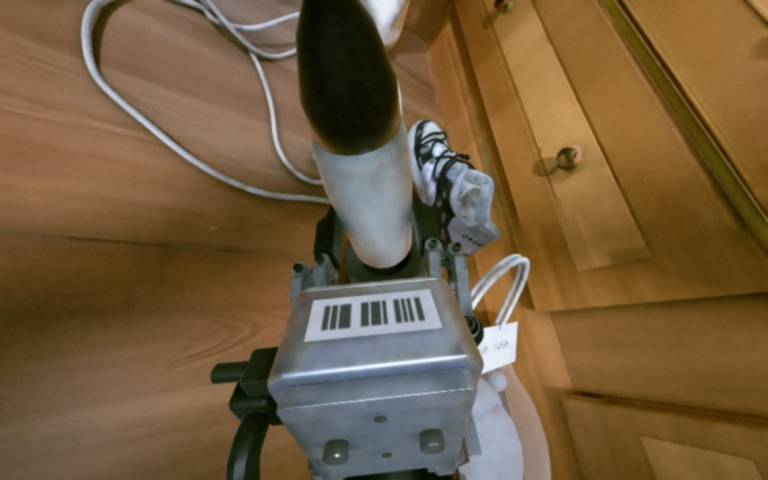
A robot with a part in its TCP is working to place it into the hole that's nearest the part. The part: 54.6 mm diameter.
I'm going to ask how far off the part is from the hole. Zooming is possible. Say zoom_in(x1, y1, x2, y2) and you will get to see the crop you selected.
zoom_in(180, 0, 570, 390)
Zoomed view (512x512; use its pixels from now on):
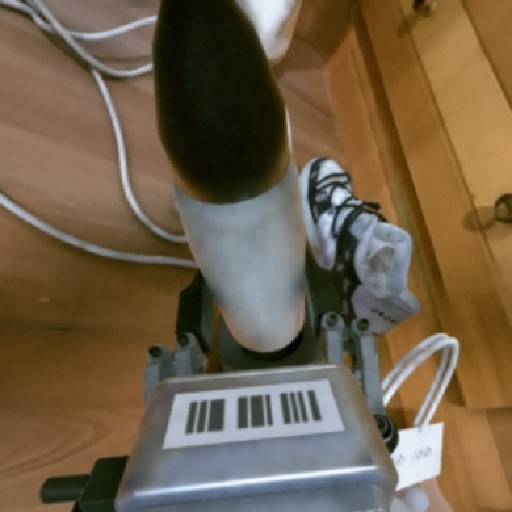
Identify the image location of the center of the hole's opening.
(269, 329)
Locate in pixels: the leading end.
(266, 318)
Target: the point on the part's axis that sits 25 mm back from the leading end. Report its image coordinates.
(262, 301)
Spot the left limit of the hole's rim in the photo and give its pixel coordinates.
(235, 336)
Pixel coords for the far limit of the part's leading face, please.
(259, 288)
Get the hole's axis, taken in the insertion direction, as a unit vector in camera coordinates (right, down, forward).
[0.10, 0.48, 0.87]
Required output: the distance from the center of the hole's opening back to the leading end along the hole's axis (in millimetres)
29.3
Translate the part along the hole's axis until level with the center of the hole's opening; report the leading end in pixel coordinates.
(269, 335)
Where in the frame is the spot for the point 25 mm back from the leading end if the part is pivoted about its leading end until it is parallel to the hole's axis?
(262, 300)
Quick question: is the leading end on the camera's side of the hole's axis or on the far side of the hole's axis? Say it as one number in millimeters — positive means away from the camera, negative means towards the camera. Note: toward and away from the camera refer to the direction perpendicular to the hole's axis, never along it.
-5.7
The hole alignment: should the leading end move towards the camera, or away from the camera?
away
